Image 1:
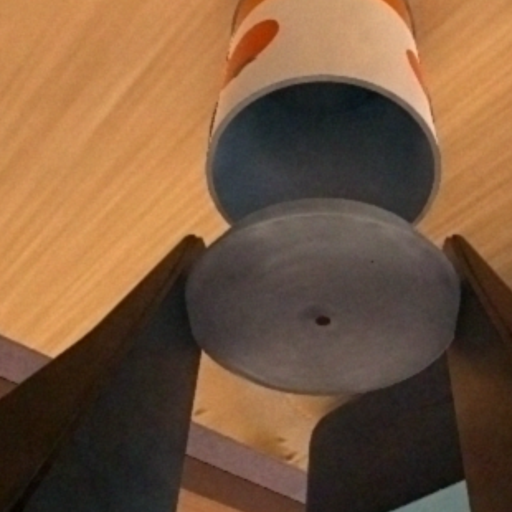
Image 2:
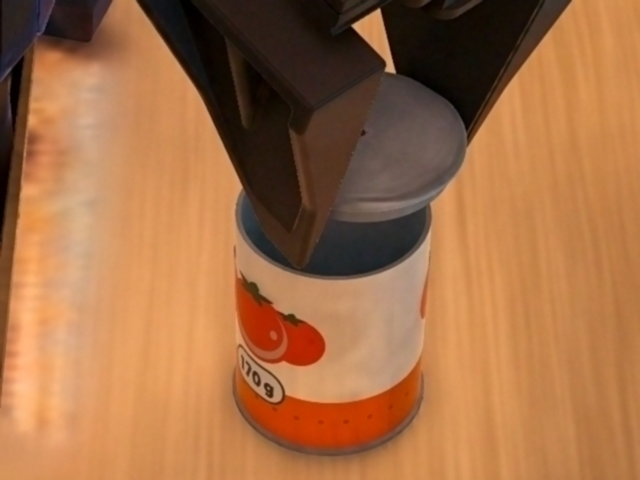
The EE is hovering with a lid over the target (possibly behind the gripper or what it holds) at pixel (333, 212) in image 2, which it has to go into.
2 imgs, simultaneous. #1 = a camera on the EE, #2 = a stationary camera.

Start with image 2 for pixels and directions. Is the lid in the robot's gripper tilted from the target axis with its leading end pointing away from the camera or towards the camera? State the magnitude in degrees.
0°

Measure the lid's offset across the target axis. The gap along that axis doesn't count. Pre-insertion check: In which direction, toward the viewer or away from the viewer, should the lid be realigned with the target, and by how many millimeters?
Away from the viewer, 5 mm

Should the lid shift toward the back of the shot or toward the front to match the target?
Toward the back

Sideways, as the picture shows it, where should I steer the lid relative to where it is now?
Further left

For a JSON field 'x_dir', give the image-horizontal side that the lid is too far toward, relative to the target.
right
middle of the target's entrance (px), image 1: [323, 180]
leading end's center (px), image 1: [322, 287]
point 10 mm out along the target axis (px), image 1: [323, 215]
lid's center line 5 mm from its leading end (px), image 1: [322, 310]
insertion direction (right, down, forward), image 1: [0.01, -0.68, 0.73]
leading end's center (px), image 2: [359, 159]
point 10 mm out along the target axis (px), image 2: [334, 179]
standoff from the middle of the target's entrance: 21 mm
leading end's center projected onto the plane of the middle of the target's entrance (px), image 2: [356, 229]
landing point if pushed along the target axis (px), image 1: [322, 210]
